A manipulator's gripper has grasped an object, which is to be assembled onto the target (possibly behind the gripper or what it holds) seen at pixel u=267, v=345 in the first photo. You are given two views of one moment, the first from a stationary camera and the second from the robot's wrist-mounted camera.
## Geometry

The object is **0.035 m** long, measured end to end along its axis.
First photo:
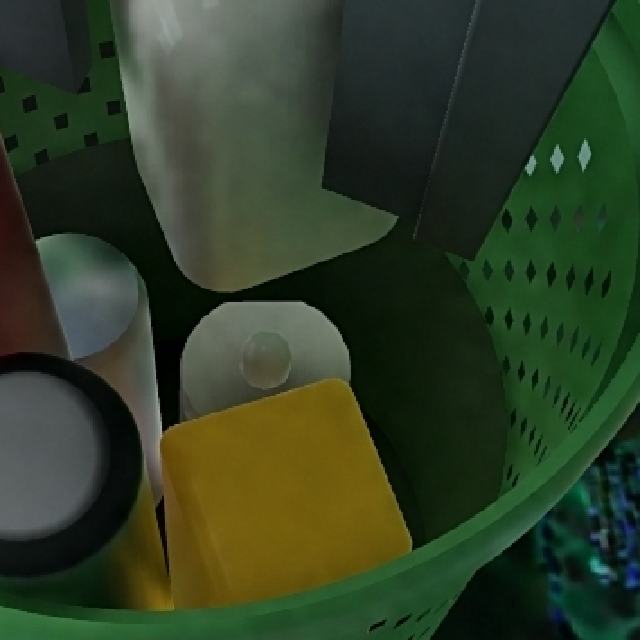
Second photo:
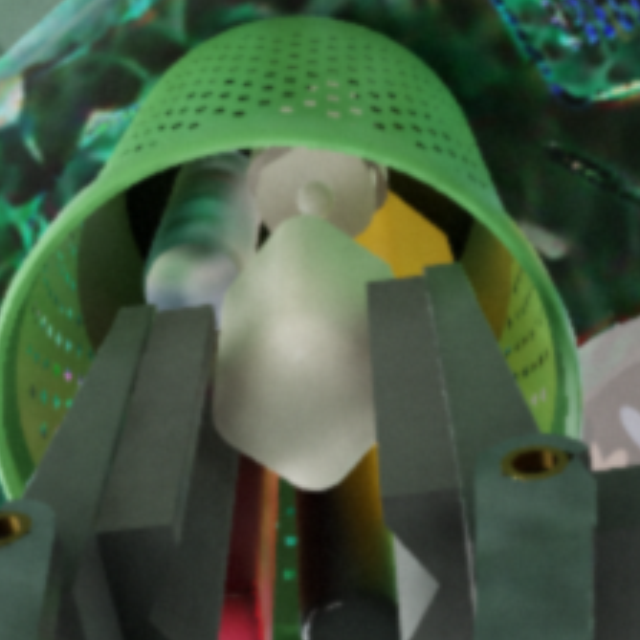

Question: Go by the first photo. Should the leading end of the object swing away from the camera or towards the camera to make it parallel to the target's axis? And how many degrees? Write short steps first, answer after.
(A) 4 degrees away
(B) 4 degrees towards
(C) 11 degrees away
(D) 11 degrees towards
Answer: Leading end at (266, 174)
20 mm back along its center line: (267, 38)
If it were straight, that would be at (275, 23)
The difference has a component of 15.2 px towards the camera
At about 10.59 px/mm, that's 15.2 / 10.59 = 1.4 mm
Its back end leans asin(1.4 / 20) = 4° that way, so its leading end points away from the camera
Final answer: B
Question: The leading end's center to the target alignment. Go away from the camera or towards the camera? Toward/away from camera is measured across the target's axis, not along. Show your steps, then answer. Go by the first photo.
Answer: The first photo: leading end at (266, 174), target at (267, 345)
The second photo: leading end at (309, 294), target at (315, 206)
Let g be the gap along the axis, d the offset away from the first photo's camera, and s the offset to the right in the first photo
s ≈ -1.2 mm
In the first photo it looks 15.4 mm out along the axis: 0.46 g + 0.89 d + 0.01 s = 15.4
In the second photo it looks 12.7 mm out along the axis: 0.3 g - 0.82 d - 0.49 s = 12.7
Solving: g = 36.4 mm, d = -1.5 mm
Final answer: Away
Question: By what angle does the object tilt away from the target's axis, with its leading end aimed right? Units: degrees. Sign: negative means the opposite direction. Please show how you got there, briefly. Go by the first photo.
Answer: Leading end at (266, 174)
20 mm back along its center line: (267, 38)
If it were straight, that would be at (275, 23)
The difference has a component of 7.4 px left
At about 13.04 px/mm, that's 7.4 / 13.04 = 0.6 mm
Its back end leans asin(0.6 / 20) = 2° that way, so its leading end points right
Final answer: 2
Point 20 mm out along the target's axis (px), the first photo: (273, 256)
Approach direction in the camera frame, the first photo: [0.02, 0.35, 0.94]
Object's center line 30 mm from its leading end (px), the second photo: (307, 397)
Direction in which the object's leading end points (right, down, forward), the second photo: [0.00, -0.48, 0.88]
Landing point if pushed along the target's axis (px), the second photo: (312, 216)
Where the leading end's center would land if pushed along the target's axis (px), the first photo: (256, 354)
